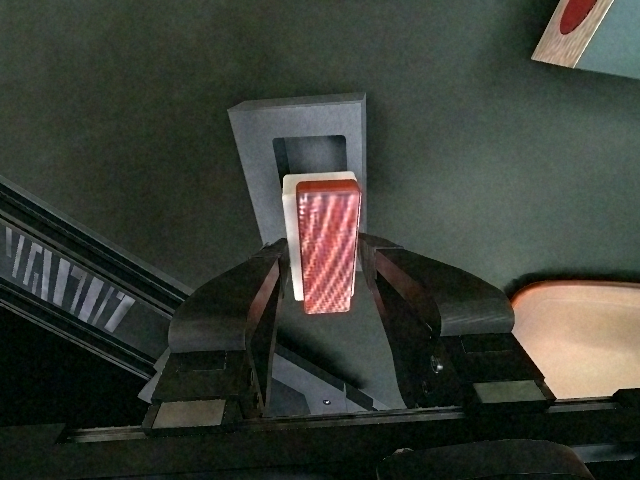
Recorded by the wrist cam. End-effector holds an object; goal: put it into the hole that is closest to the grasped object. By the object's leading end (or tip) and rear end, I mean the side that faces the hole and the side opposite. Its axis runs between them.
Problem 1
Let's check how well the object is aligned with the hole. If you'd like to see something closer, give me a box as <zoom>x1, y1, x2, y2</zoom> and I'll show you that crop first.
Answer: <zoom>170, 100, 470, 400</zoom>
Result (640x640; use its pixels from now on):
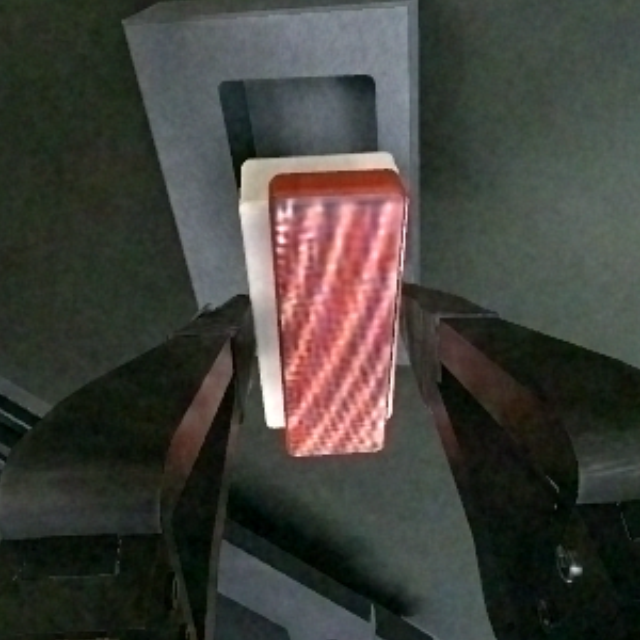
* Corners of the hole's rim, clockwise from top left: (216, 80), (374, 74), (386, 332), (263, 325)
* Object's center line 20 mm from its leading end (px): (327, 328)

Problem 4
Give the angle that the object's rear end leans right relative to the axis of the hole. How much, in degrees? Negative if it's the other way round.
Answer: 15.9

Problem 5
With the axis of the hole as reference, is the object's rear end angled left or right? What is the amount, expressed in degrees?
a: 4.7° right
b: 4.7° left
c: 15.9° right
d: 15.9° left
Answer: c
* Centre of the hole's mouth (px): (310, 219)
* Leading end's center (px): (320, 276)
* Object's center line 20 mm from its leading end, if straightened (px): (303, 324)

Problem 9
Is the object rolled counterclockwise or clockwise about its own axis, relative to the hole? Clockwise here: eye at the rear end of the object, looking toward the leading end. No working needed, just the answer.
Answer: Clockwise
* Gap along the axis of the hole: 8.4 mm
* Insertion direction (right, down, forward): [0.20, -0.58, 0.79]
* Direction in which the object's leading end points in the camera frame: [-0.07, -0.63, 0.77]
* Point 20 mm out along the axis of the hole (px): (292, 260)

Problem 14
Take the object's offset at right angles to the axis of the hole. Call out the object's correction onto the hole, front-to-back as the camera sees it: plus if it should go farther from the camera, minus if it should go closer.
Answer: -9.7 mm

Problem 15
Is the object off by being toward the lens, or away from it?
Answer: Away from the lens, 9.7 mm.
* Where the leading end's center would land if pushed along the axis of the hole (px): (327, 259)
